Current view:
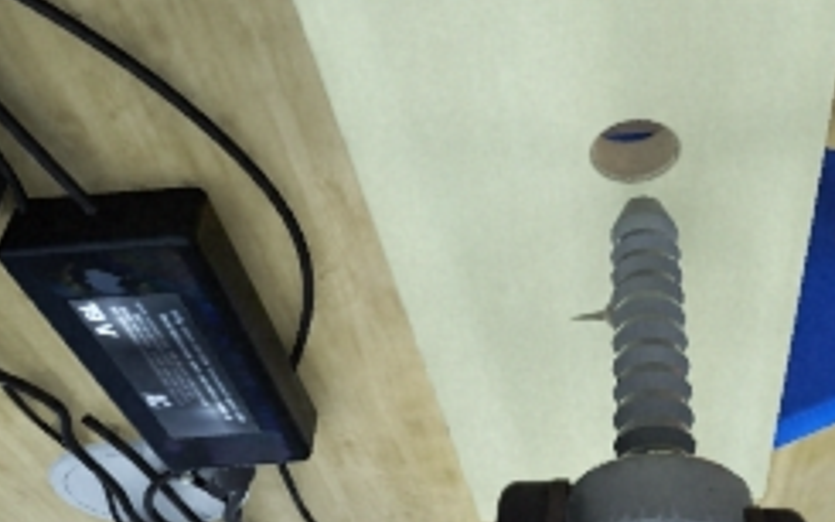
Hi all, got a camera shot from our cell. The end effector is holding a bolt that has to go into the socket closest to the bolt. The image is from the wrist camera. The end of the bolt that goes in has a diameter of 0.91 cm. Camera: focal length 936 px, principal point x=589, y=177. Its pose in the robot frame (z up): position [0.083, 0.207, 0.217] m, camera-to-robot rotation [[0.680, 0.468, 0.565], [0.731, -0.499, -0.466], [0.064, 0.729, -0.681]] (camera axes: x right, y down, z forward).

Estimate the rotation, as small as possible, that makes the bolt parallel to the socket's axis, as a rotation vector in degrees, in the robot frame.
[-1, 4, 0]
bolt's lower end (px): x=643, y=210
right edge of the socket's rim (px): x=677, y=146

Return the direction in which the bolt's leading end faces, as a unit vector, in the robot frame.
[0.07, 0.02, -1.00]
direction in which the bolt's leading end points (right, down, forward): [0.00, -0.70, 0.71]
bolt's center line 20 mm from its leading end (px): x=649, y=330

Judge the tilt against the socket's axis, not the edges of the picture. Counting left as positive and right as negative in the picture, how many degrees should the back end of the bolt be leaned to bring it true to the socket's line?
-3.6°

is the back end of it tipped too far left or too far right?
left
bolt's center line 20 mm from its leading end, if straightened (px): x=660, y=333
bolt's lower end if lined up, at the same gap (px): x=643, y=211
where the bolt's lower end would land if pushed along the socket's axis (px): x=635, y=151
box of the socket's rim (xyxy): [593, 122, 677, 181]
